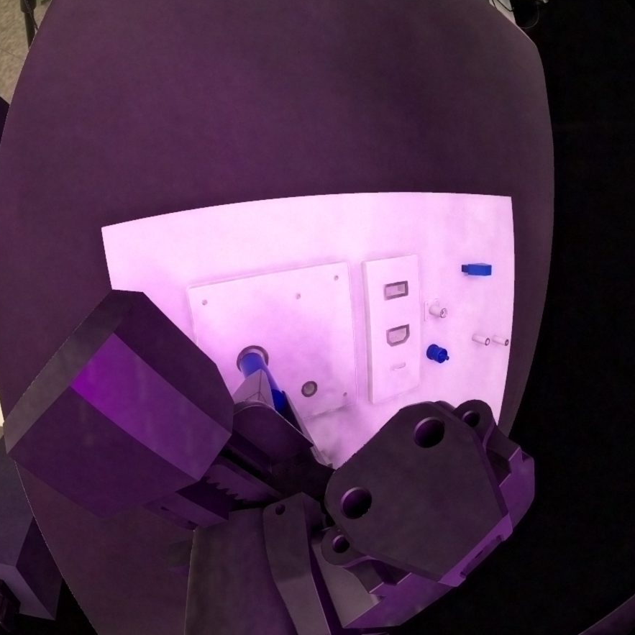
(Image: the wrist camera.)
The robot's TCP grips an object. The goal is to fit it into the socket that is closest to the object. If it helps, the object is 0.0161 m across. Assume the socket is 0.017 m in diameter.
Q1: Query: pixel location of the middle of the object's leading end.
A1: (251, 363)
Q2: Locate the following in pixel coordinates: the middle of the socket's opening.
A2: (252, 361)
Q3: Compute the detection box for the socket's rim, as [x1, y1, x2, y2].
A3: [240, 348, 265, 373]
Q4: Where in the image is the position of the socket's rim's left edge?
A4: (240, 362)
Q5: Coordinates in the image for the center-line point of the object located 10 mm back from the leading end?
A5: (254, 370)
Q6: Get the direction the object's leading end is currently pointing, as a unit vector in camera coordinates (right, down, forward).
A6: [-0.27, -0.29, 0.92]
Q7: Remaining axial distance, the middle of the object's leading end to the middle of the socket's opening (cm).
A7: 0.48 cm
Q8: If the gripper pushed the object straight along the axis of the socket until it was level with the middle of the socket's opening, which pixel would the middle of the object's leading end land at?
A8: (250, 361)
